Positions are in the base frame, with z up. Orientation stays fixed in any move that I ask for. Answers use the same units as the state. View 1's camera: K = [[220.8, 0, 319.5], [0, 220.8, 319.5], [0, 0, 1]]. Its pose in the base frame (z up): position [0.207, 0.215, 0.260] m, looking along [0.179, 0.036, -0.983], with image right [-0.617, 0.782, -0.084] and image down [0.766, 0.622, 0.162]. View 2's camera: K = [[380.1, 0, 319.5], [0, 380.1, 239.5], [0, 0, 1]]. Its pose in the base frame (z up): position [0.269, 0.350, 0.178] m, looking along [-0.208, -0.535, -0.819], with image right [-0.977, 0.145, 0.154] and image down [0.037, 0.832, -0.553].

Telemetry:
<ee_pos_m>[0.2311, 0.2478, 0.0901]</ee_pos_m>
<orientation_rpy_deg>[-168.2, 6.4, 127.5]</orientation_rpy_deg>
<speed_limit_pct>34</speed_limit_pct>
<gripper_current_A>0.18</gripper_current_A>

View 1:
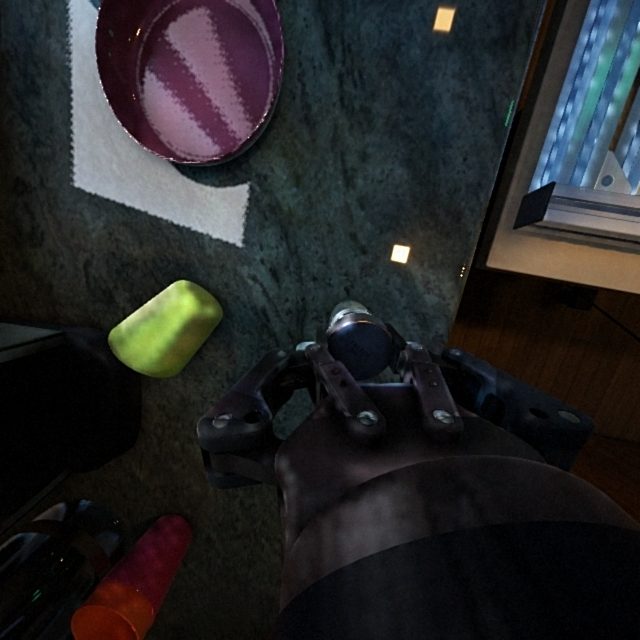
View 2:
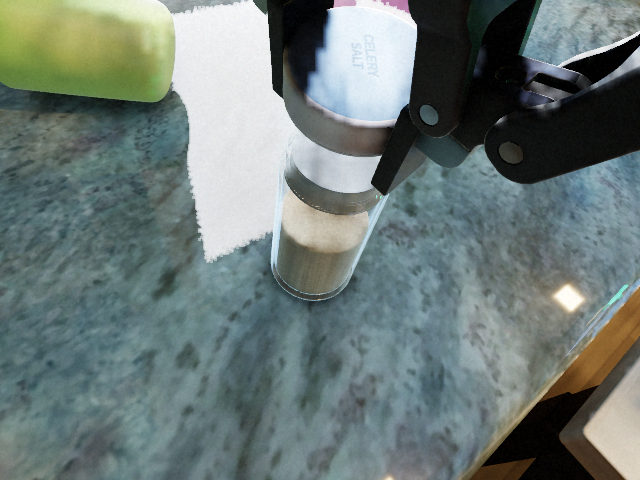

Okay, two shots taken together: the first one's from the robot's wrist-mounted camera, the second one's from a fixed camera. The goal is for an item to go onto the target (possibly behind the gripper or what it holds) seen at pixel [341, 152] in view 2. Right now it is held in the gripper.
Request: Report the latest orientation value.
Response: [-168.2, 6.4, 127.5]

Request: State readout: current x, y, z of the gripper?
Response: [0.2311, 0.2478, 0.0901]

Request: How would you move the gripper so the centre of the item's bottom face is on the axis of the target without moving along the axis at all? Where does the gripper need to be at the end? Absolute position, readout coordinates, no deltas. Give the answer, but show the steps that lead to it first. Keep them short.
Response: Now at [0.2311, 0.2478, 0.0901]
Move by [-0.0003, -0.0003, 0.0000]
x: 0.2311 - 0.0003 = 0.2308
y: 0.2478 - 0.0003 = 0.2475
z: 0.0901 + 0.0000 = 0.0901
So: [0.2308, 0.2475, 0.0901]
